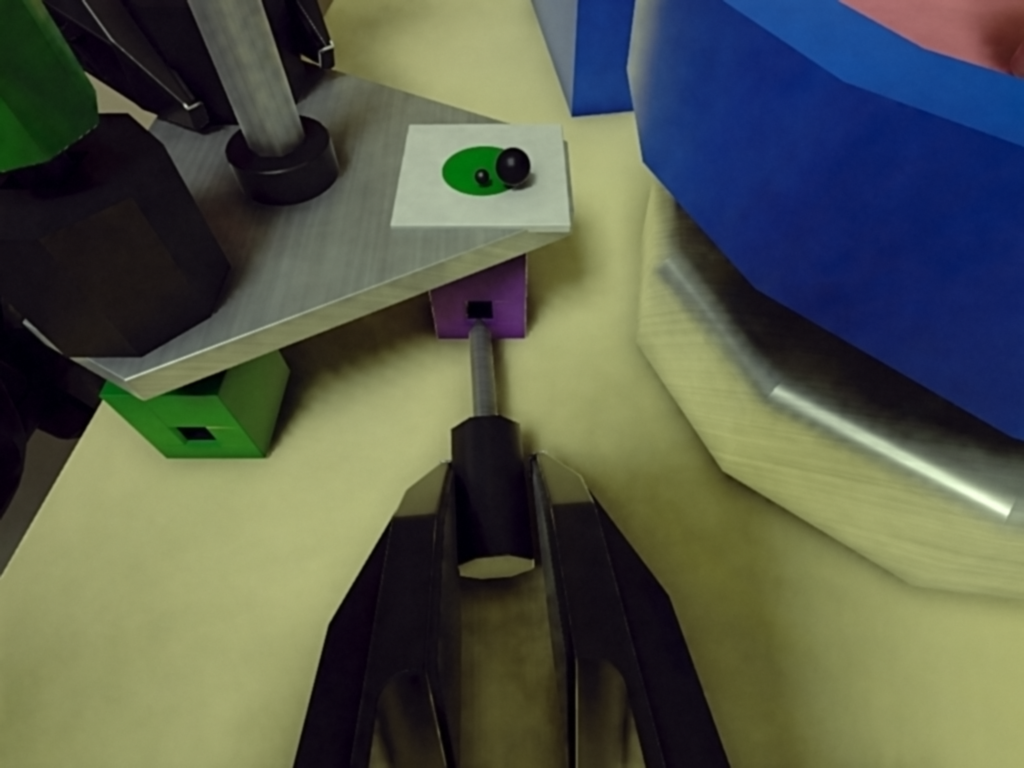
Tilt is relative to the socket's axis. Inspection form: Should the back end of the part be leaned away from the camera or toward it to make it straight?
The back end should be leaned 2° toward the camera.
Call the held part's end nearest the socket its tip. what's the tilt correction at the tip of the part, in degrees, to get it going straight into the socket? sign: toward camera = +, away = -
-2°
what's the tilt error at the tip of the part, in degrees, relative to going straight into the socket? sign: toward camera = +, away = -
+2°
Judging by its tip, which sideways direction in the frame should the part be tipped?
Right
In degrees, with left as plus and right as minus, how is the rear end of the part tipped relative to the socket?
-5°
